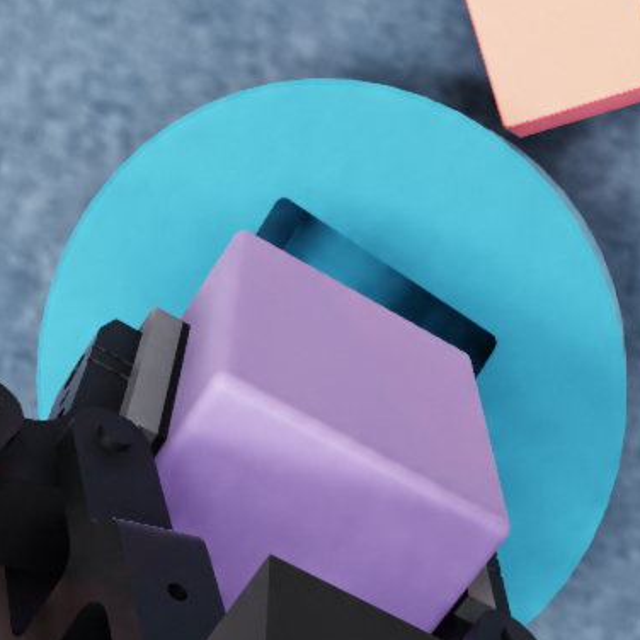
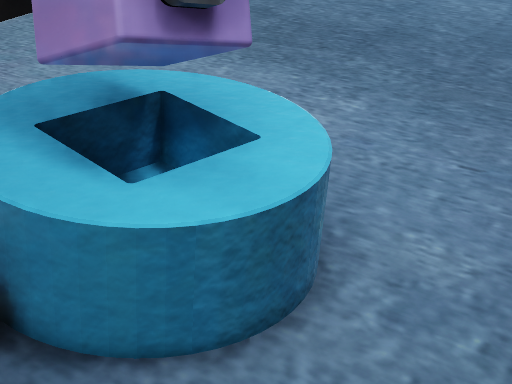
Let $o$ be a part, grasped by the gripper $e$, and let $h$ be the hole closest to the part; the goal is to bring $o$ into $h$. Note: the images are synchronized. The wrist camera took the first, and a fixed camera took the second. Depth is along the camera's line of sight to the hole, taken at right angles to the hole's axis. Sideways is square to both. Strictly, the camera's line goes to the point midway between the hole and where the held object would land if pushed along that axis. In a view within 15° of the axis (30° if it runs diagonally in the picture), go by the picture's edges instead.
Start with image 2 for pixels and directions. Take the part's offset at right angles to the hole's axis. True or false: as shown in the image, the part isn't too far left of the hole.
False
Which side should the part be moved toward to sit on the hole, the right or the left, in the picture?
right
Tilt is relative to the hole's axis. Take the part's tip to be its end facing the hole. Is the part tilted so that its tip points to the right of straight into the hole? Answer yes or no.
yes
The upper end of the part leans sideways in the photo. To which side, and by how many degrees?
Left, 5°
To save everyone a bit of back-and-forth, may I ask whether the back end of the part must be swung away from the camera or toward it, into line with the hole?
Toward
